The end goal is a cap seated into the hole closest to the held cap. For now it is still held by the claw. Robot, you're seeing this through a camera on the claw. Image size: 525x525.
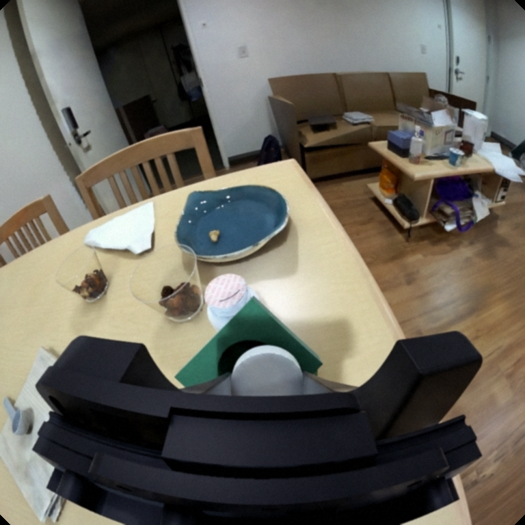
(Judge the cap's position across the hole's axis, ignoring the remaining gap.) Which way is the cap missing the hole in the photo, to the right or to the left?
It's missing it to the right.

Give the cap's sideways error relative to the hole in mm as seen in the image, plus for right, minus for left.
+11.3 mm

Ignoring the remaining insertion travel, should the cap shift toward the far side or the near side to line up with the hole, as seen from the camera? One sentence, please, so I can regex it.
It should shift toward the far side.
